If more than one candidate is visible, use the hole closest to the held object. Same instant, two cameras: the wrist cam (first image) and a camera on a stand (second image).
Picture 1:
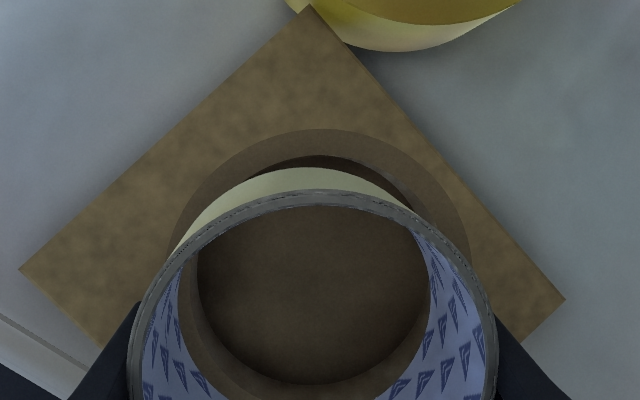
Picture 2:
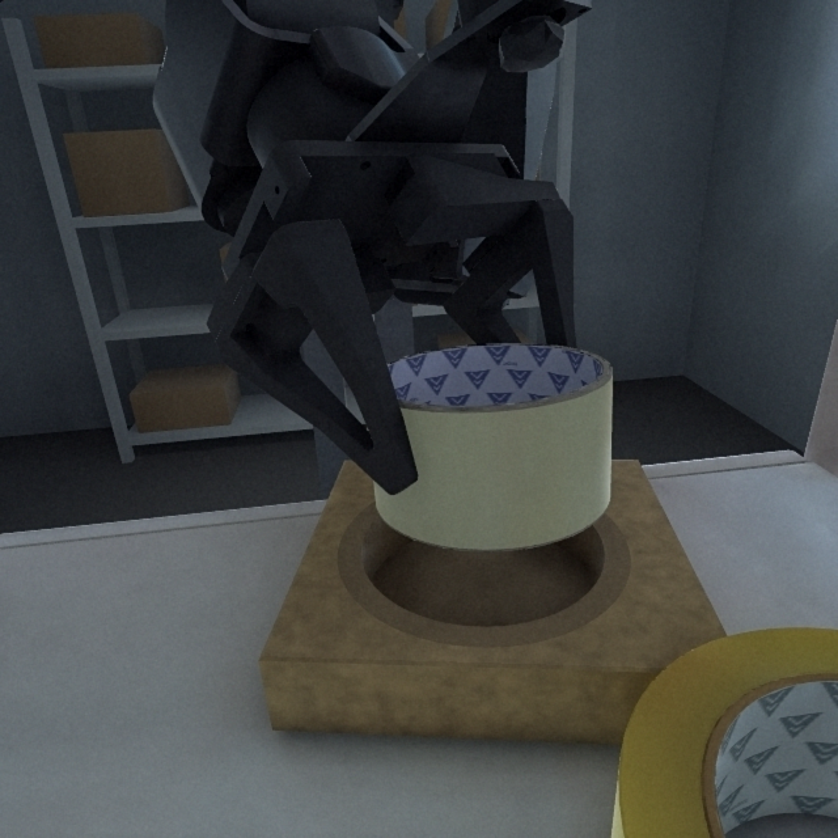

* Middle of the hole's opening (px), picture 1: (322, 285)
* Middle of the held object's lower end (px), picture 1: (306, 304)
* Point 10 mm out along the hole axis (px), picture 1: (326, 293)
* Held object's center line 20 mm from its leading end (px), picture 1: (310, 330)
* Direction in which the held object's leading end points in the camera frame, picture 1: [-0.08, -0.16, 0.98]
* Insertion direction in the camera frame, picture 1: [-0.11, -0.08, 0.99]
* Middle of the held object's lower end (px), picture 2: (490, 491)
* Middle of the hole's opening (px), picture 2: (480, 542)
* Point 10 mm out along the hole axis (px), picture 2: (480, 518)
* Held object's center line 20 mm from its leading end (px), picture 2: (487, 440)
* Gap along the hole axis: 0.0175 m
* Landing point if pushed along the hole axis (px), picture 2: (490, 533)
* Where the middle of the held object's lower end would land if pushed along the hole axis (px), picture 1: (301, 290)
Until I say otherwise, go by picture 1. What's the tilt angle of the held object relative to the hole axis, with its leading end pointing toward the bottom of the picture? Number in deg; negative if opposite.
-5
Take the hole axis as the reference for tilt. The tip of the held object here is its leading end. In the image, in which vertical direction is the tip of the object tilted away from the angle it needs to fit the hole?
Up
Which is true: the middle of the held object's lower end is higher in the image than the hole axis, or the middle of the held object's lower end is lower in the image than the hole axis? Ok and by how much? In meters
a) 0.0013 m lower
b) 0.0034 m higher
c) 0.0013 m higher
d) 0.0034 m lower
a
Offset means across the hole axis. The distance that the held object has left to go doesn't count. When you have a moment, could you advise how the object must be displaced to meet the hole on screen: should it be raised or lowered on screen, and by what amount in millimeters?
Raised, 1.3 mm
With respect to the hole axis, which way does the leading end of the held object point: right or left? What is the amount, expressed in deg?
2° right
